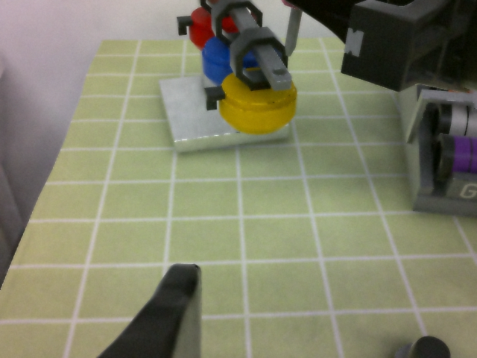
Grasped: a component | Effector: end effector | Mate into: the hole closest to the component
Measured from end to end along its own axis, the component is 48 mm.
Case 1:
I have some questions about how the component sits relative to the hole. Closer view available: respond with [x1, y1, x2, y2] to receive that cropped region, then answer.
[240, 0, 360, 120]
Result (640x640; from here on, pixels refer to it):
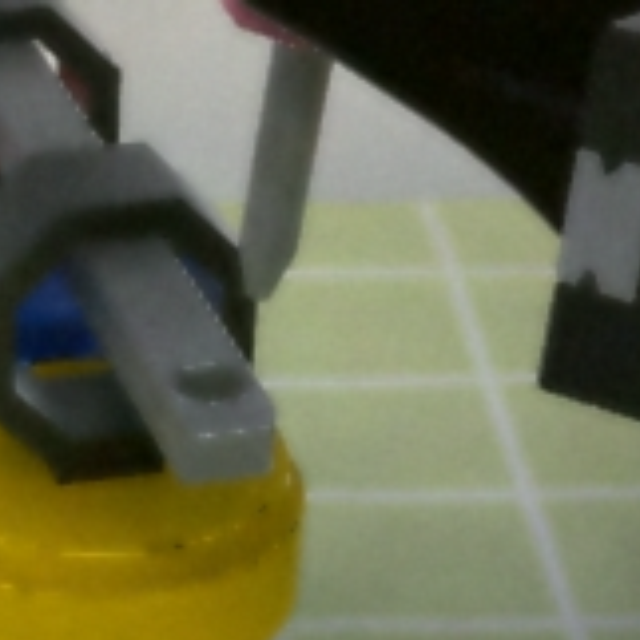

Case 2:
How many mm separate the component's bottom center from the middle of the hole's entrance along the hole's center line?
9.1 mm

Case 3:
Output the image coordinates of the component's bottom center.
[258, 297]

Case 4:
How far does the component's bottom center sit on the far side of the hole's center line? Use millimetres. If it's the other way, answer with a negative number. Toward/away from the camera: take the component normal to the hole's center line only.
-1.1

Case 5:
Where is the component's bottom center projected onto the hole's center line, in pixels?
[215, 290]

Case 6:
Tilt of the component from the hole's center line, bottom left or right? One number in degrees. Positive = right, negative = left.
-6

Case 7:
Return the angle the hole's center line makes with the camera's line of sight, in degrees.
62

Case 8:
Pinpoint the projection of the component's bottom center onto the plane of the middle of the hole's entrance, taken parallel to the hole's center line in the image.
[252, 388]

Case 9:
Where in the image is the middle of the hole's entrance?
[210, 380]

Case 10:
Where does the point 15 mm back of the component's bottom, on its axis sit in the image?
[287, 139]
